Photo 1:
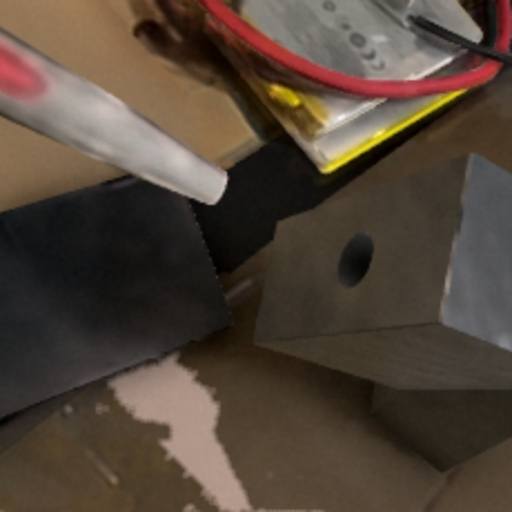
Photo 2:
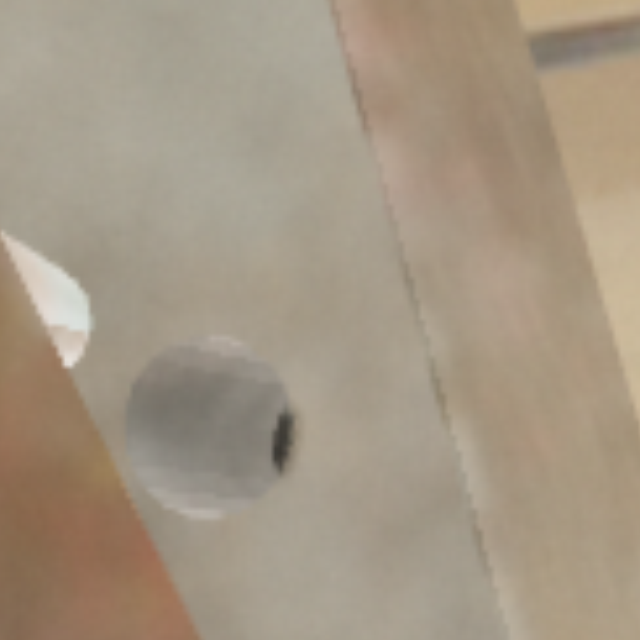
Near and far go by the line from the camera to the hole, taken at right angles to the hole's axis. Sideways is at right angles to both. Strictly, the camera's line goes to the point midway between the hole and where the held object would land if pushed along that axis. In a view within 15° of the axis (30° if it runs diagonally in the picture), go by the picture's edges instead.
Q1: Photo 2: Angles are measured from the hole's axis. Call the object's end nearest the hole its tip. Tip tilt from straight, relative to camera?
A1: 4.4° away from the camera.
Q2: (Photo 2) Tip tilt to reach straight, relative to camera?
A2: 4.4° toward the camera.
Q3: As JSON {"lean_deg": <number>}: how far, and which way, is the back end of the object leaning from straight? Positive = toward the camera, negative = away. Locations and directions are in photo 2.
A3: {"lean_deg": 4.4}
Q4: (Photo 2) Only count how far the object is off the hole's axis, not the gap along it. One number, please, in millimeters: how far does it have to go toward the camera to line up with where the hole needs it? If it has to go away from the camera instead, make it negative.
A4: -1.7 mm
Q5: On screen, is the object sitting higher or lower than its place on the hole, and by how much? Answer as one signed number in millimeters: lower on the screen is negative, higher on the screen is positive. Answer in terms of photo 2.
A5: +4.0 mm
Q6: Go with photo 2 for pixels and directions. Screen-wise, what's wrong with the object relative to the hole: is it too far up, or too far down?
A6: It's too far up on the screen.
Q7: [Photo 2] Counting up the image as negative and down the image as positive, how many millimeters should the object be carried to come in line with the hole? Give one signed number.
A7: +4.0 mm
